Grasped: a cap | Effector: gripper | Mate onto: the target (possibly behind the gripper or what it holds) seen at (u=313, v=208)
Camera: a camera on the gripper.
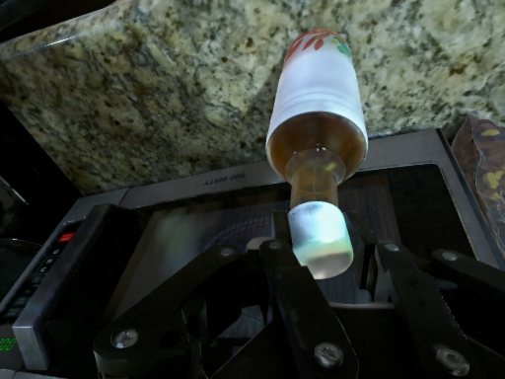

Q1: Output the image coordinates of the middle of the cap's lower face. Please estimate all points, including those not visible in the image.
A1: (313, 222)
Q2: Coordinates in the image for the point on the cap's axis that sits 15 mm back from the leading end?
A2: (317, 246)
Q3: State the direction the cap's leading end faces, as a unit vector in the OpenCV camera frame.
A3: [0.03, -0.66, 0.75]
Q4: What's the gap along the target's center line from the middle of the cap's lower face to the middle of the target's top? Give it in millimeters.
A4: 10 mm
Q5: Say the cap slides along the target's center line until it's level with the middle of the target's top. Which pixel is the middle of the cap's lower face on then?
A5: (314, 209)
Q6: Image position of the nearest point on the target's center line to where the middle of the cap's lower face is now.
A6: (313, 222)
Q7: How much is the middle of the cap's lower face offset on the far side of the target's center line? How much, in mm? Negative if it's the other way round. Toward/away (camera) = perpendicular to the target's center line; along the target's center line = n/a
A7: 0
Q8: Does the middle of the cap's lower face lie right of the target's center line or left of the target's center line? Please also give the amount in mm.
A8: 0 mm
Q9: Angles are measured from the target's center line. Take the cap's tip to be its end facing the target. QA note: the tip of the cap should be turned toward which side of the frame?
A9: Right
